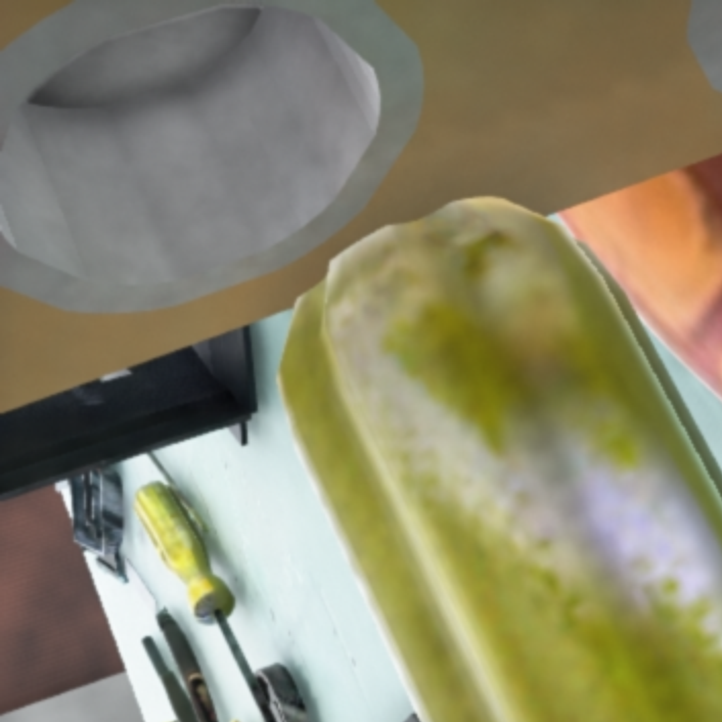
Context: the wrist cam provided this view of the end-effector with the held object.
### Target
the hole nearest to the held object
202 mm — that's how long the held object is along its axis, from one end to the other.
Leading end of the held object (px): (408, 267)
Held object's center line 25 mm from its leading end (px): (623, 693)
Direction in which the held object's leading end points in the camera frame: [-0.45, -0.87, 0.23]
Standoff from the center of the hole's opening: 10.1 mm
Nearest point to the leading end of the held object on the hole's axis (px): (263, 307)
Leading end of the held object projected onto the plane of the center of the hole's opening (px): (337, 128)
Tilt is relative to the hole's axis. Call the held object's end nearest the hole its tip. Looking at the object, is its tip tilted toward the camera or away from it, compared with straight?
toward
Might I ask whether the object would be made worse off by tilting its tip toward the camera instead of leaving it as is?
Yes
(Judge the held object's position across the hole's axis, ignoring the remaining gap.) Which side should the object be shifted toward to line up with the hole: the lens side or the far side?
the lens side
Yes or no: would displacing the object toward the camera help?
Yes
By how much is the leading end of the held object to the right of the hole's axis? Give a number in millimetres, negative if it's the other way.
7.8
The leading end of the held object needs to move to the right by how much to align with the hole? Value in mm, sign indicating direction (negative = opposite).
-7.8
